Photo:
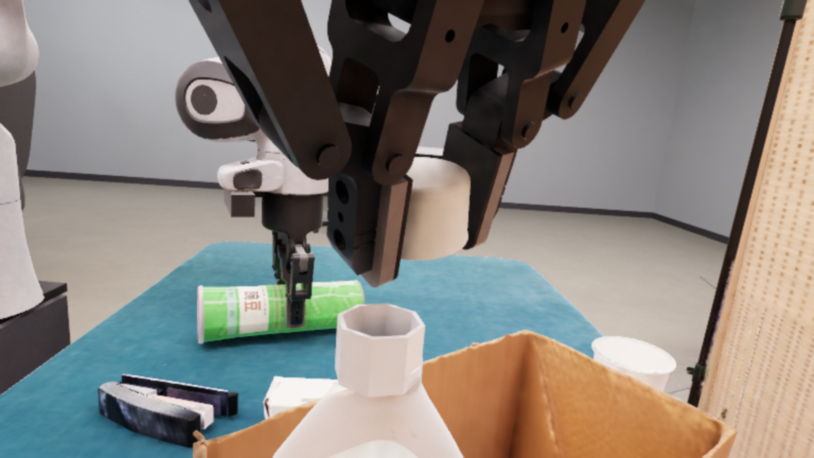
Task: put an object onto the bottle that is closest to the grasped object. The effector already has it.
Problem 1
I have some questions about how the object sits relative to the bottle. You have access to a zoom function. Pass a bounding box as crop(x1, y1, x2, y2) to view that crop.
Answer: crop(270, 120, 550, 400)
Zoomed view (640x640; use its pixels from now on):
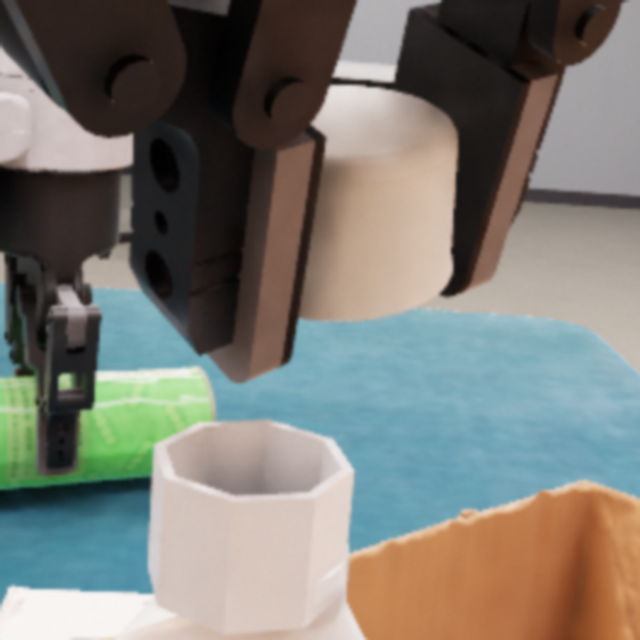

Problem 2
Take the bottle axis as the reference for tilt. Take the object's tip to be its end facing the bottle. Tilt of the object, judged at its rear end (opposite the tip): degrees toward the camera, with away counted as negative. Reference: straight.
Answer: 14.1°

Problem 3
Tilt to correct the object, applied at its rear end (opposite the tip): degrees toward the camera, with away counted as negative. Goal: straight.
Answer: -14.1°

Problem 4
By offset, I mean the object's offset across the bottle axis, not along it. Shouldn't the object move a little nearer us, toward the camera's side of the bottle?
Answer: Yes

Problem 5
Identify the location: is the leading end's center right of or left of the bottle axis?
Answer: Right

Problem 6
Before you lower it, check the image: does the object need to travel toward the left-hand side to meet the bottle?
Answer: Yes
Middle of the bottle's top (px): (252, 456)
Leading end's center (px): (335, 263)
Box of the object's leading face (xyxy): [219, 214, 451, 322]
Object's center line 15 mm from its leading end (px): (337, 164)
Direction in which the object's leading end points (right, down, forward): [0.00, 0.89, 0.45]
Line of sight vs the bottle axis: 66.4 degrees
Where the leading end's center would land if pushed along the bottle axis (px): (321, 418)
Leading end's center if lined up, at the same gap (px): (266, 285)
